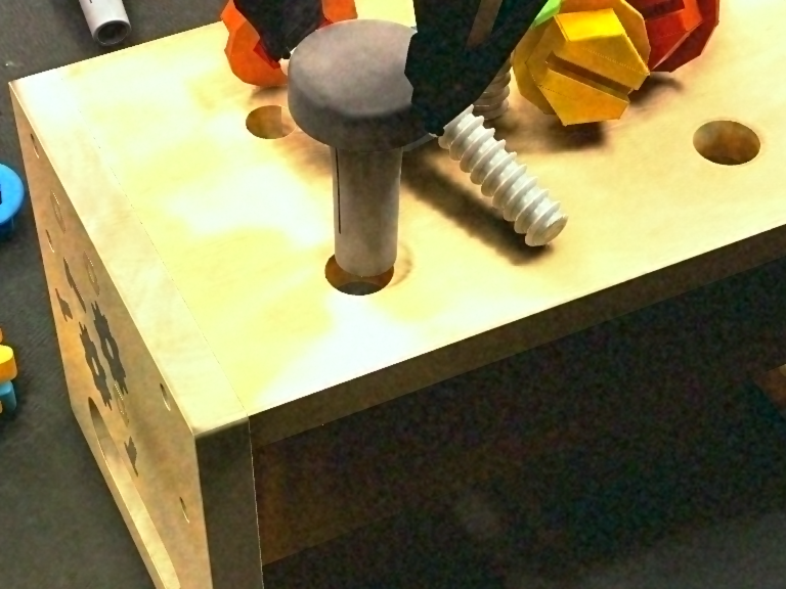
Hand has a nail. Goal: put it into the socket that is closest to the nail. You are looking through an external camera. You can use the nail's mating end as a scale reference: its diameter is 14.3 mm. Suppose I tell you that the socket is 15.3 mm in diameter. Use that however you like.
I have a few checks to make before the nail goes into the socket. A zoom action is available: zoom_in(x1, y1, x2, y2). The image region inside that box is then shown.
zoom_in(220, 80, 490, 350)
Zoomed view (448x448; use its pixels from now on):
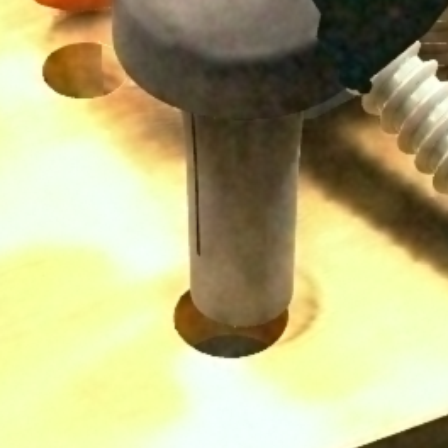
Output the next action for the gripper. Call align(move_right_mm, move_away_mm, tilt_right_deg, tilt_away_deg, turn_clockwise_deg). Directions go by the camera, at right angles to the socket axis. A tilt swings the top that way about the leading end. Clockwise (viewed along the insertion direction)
align(-1.5, -4.0, -1, -1, 0)
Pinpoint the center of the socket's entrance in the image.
[230, 316]
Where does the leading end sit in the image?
[241, 291]
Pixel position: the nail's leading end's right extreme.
[293, 291]
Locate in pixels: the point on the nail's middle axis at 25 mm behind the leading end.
[242, 154]
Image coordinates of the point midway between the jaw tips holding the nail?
[237, 14]
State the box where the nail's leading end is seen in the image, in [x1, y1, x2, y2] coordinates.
[190, 256, 293, 328]
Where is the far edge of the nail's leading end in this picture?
[241, 255]
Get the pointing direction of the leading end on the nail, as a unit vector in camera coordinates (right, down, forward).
[-0.01, 0.70, 0.72]
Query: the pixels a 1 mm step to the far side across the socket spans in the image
5.3
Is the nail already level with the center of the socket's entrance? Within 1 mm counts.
yes
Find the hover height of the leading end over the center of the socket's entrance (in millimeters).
1
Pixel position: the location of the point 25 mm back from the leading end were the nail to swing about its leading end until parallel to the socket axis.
[240, 156]
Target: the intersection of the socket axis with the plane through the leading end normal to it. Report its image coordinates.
[230, 312]
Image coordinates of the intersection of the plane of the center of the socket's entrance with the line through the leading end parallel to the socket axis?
[241, 295]
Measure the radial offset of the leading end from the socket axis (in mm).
4
